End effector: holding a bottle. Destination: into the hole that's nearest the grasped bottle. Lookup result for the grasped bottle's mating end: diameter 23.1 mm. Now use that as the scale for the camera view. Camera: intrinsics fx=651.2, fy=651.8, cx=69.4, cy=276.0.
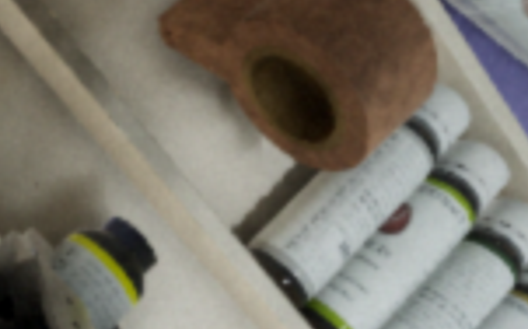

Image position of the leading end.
(133, 241)

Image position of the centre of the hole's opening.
(290, 100)

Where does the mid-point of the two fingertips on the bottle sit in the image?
(52, 308)

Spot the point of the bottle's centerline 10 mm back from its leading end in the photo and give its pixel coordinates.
(105, 267)

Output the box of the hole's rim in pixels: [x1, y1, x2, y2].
[250, 54, 335, 142]

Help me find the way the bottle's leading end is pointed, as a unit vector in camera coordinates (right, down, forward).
[0.71, -0.67, 0.22]

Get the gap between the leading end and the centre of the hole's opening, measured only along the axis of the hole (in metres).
0.0511 m

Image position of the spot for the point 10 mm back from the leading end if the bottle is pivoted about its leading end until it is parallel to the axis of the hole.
(104, 267)

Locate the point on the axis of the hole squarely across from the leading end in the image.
(140, 235)

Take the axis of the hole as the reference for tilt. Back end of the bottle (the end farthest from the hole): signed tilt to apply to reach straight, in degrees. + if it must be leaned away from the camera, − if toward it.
6°

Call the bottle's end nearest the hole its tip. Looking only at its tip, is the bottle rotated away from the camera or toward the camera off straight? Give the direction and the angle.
Away from the camera, 6°

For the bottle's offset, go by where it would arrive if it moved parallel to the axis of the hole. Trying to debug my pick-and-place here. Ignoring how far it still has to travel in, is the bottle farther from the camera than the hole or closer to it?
Farther

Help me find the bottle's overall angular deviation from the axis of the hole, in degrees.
6°
